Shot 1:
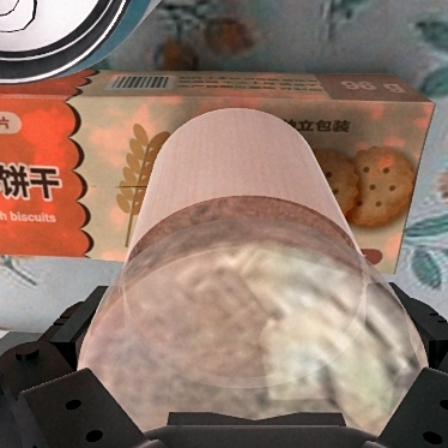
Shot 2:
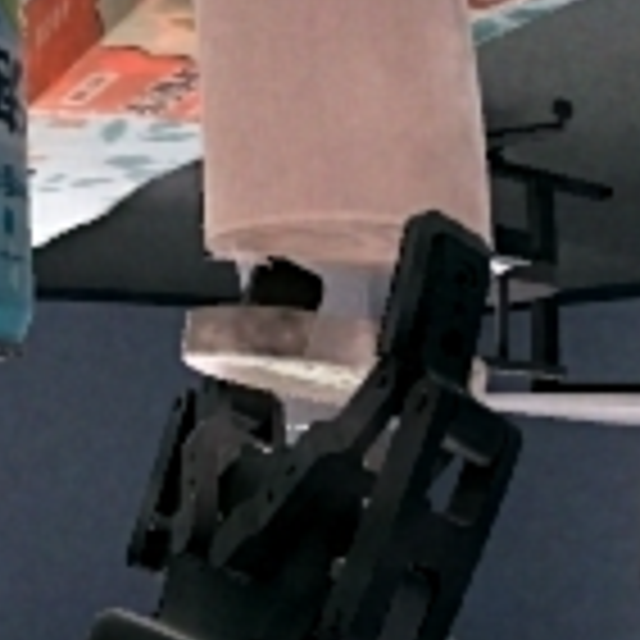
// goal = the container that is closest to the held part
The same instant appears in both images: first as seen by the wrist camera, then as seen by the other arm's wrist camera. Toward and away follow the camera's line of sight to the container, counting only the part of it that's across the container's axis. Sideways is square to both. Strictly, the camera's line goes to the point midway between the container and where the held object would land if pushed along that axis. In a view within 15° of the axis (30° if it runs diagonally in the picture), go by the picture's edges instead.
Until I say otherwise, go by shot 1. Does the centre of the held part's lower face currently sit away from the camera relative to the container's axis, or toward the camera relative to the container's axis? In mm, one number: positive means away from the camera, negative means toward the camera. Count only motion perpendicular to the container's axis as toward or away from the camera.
-4.1
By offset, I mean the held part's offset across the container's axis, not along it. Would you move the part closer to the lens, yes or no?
No
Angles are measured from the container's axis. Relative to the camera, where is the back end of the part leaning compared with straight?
Toward the camera
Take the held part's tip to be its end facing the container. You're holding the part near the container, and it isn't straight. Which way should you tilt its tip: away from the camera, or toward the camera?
toward
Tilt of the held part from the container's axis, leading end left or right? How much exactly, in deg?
0°
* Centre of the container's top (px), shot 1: (243, 298)
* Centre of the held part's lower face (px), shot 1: (247, 363)
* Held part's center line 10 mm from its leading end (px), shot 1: (249, 394)
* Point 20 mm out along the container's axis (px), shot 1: (247, 350)
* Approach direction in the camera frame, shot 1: [0.02, -0.44, 0.90]
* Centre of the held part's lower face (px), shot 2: (337, 342)
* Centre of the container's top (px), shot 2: (348, 240)
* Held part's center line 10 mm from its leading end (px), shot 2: (332, 380)
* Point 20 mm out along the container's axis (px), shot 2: (350, 315)
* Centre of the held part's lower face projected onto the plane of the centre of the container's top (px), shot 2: (334, 238)
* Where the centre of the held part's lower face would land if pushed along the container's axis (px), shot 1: (241, 288)
